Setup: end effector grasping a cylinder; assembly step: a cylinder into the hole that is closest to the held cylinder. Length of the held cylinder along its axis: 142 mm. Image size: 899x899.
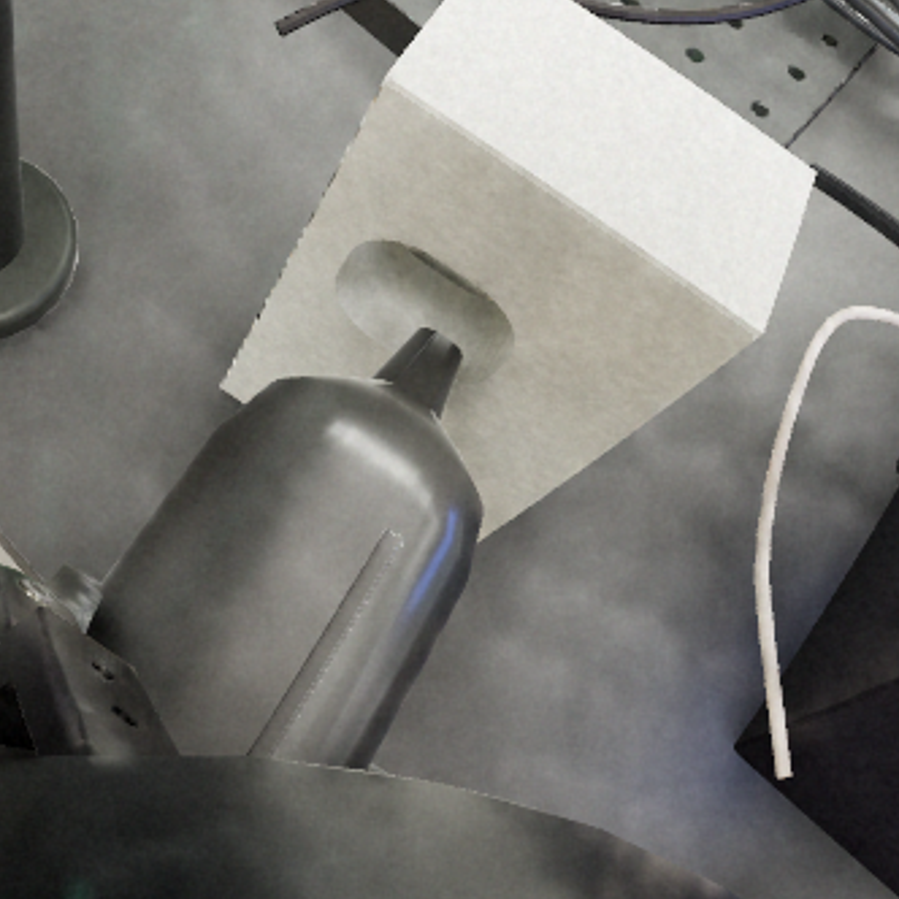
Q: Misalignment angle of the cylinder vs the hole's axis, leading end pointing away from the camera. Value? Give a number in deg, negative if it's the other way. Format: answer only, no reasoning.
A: -1.4
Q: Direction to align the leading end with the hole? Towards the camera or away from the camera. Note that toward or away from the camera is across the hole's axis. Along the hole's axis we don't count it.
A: towards
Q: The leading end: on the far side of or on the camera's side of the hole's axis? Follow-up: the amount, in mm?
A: far side, 2.2 mm
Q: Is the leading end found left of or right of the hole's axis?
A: right
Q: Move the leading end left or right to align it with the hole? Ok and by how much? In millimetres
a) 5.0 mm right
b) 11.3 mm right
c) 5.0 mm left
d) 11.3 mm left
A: c
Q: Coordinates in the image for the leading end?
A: (436, 347)
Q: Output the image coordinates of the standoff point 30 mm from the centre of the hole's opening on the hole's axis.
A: (337, 449)
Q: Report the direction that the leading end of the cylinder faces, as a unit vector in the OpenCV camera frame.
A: [0.50, -0.67, 0.55]
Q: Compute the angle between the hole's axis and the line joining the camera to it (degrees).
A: 56.0 degrees
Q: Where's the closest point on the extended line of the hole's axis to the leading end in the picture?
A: (415, 326)
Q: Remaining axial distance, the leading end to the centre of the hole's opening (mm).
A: 2.8 mm
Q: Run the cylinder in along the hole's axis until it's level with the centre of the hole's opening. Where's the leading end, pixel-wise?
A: (443, 336)
